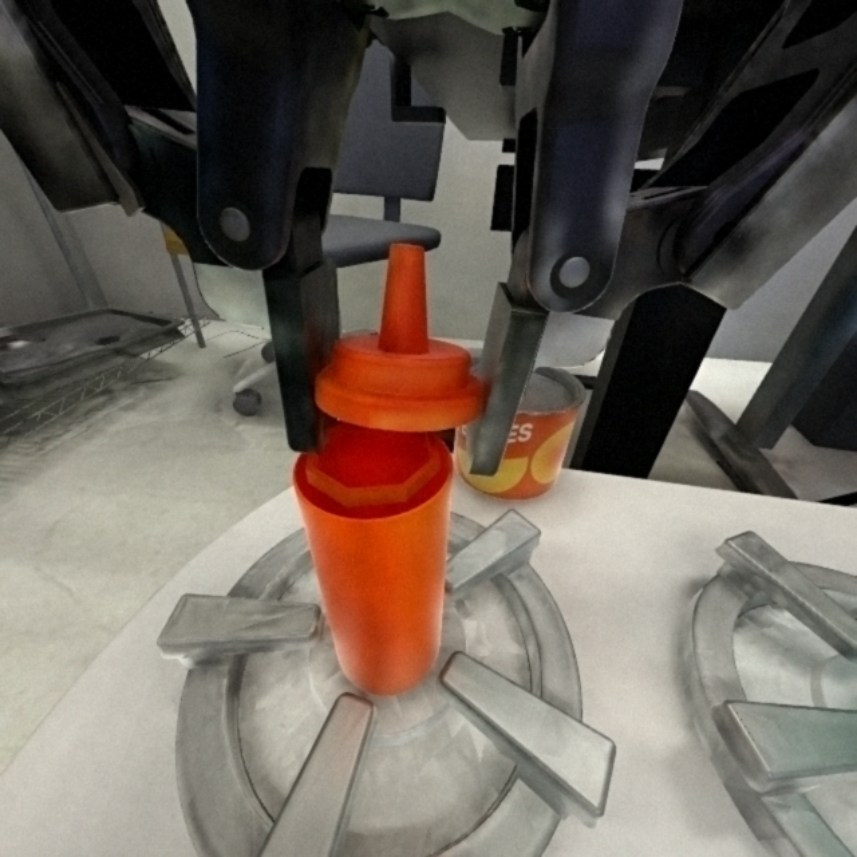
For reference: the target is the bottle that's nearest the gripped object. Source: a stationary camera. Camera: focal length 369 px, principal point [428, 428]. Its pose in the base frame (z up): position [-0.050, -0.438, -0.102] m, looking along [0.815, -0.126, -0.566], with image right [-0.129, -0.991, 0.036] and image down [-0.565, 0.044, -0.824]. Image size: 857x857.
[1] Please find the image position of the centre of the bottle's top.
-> [373, 446]
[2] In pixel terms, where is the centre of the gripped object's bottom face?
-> [399, 401]
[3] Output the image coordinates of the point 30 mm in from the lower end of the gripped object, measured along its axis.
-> [412, 249]
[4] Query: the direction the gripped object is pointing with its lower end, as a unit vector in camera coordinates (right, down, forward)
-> [-0.11, 0.92, 0.36]
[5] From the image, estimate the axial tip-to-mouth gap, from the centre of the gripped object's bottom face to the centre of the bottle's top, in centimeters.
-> 0.9 cm
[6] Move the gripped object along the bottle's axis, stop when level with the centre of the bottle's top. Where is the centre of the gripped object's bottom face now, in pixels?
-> [400, 434]
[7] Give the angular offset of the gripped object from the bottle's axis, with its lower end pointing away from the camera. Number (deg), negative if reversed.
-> -12
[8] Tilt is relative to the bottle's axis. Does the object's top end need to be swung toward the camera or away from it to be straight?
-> The top end needs to be swung toward the camera.
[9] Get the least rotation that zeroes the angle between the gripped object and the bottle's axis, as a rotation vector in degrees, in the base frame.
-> [-6, -12, 0]
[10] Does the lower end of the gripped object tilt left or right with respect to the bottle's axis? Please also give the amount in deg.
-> Left, 6 degrees
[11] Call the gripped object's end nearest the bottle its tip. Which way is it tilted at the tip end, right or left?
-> left
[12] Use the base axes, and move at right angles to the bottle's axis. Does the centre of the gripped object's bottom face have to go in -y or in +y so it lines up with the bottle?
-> +y
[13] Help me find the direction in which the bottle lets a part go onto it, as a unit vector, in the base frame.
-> [0.00, 0.00, -1.00]
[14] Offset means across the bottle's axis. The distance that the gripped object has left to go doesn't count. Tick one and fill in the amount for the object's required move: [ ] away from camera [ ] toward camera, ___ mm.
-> Toward camera, 4 mm
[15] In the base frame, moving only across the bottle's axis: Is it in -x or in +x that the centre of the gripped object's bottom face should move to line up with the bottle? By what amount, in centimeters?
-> -x, 0.4 cm
